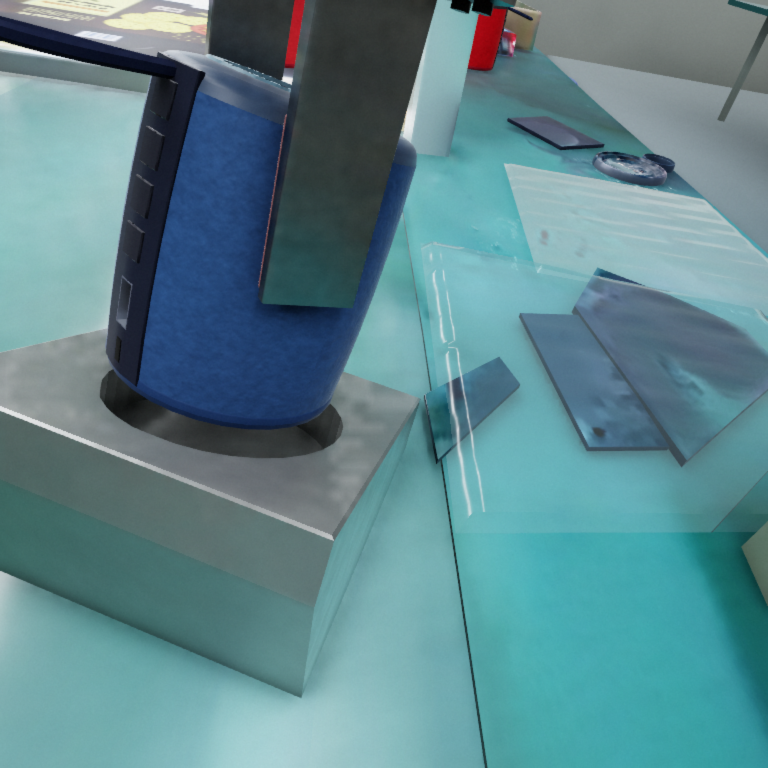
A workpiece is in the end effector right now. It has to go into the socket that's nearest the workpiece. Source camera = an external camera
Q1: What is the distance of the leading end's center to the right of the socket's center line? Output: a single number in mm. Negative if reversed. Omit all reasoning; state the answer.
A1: -3.2

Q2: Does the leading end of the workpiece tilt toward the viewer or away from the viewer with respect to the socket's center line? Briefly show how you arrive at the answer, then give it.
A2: If it were straight, the workpiece would be seen about 70° from end-on
It's seen about 63° from end-on
Its tail end leans 70 - 63 = 7° toward the viewer, so its leading end points away from the viewer
So: Away

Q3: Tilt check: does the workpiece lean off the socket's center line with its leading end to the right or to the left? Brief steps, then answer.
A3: Leading end at (225, 368)
50 mm back along its center line: (263, 226)
If it were straight, that would be at (256, 220)
The difference has a component of 8.6 px to the right
At about 3.37 px/mm, that's 8.6 / 3.37 = 2.6 mm
Its tail end leans asin(2.6 / 50) = 3° that way, so its leading end points to the left
So: Left

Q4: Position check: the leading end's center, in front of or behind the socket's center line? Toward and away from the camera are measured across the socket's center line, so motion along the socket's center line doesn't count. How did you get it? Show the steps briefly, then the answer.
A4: Leading end at (225, 368), socket at (228, 400)
Gap along the axis ≈ 6.8 mm
Pushed straight in, it lands at (221, 386)
Its miss has a component of 12.1 px away from the viewer
Scale that way ≈ 1.12 px/mm
Offset = 12.1 / 1.12 = 10.8 mm
So: Behind
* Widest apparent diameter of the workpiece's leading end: 229 px
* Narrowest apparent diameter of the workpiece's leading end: 102 px
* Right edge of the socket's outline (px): (342, 421)
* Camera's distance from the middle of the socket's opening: 19.8 cm
